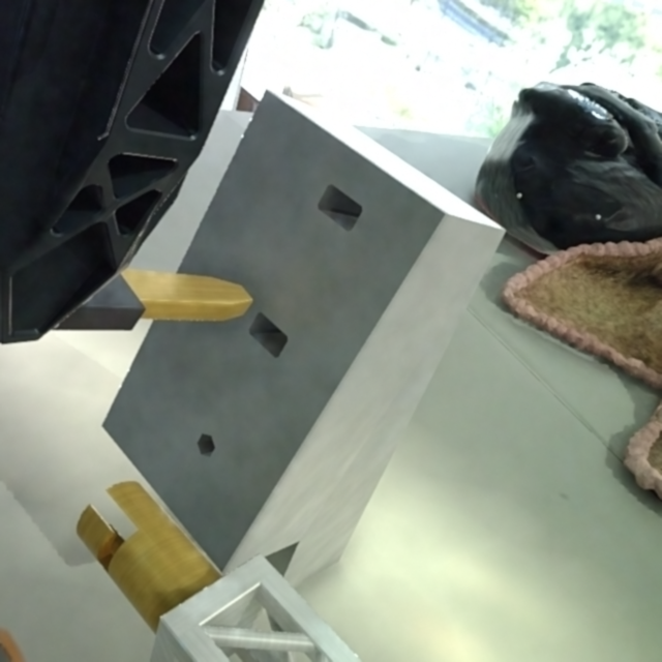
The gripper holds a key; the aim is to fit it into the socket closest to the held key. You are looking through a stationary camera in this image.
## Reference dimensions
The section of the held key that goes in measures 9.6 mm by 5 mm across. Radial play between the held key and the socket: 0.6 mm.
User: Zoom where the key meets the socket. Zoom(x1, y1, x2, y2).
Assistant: zoom(130, 210, 340, 420)
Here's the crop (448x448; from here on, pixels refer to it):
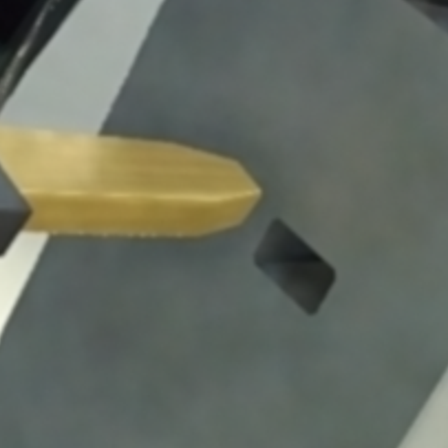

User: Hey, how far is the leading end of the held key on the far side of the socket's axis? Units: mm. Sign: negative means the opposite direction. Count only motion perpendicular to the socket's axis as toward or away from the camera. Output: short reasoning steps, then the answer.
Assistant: Leading end at (239, 193), socket at (293, 266)
Gap along the axis ≈ 6.3 mm
Pushed straight in, it lands at (277, 194)
Its miss has a component of 16.3 px away from the camera
Scale that way ≈ 7.15 px/mm
Offset = 16.3 / 7.15 = 2.3 mm
Answer: 2.3

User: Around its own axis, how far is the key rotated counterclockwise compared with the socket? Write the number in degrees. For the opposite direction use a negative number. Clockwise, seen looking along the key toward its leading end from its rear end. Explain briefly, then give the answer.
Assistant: Across its leading end, its midline runs from (226, 210) to (251, 175)
Matched to the socket, that would run from (228, 212) to (250, 173)
So it's rolled about 8° clockwise
Answer: -8

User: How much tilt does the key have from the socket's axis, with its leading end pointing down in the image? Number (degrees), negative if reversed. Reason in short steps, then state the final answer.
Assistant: Leading end at (239, 193)
30 mm back along its center line: (19, 179)
If it were straight, that would be at (16, 187)
The difference has a component of 7.3 px up in the image
At about 11.26 px/mm, that's 7.3 / 11.26 = 0.6 mm
Its rear end leans asin(0.6 / 30) = 1° that way, so its leading end points down in the image
Answer: 1

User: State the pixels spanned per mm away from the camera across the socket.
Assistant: 7.2

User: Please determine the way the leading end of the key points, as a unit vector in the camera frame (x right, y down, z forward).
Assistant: [0.54, 0.00, 0.84]

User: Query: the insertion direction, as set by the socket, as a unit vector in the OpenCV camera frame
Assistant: [0.56, -0.02, 0.83]

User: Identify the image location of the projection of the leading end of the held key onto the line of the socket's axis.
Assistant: (256, 267)
